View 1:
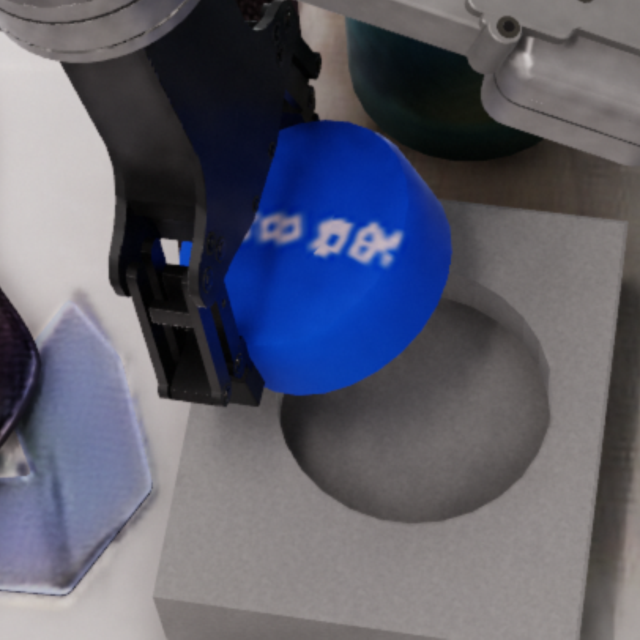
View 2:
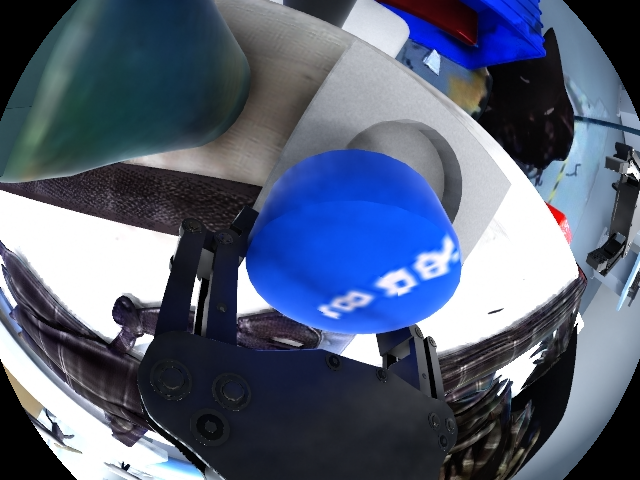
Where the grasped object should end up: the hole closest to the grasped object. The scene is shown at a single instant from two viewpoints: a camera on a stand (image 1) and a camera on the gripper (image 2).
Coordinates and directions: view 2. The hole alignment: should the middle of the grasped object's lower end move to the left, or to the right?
Right
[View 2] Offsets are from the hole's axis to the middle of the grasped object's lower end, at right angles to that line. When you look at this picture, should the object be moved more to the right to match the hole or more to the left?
right
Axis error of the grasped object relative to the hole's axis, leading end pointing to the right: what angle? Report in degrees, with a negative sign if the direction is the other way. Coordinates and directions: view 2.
14
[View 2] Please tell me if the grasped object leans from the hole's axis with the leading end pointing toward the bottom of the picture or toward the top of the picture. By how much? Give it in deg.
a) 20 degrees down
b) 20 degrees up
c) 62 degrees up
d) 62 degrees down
b
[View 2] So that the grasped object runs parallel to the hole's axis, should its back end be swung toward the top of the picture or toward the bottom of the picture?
Up
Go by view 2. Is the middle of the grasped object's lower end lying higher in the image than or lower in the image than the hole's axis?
Lower
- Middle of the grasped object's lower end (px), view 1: (333, 277)
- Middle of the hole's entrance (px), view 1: (413, 392)
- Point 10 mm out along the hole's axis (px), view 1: (413, 378)
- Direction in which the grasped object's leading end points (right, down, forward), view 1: [0.47, 0.51, 0.72]
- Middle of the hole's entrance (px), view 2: (403, 196)
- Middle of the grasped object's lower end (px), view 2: (352, 234)
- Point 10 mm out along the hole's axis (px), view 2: (413, 201)
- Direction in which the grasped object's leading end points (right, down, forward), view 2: [0.13, -0.69, 0.71]
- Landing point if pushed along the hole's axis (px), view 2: (341, 218)
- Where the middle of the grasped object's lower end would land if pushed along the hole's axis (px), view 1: (336, 309)
